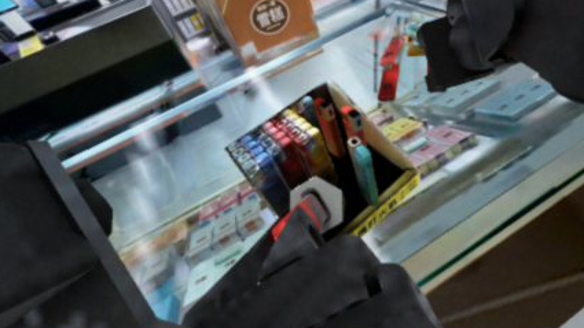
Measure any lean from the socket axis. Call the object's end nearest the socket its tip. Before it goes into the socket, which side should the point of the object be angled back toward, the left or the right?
It should be angled back toward the left.
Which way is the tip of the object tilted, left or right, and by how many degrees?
Right, 4 degrees
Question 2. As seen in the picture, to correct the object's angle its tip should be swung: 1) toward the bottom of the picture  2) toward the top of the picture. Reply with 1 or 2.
1
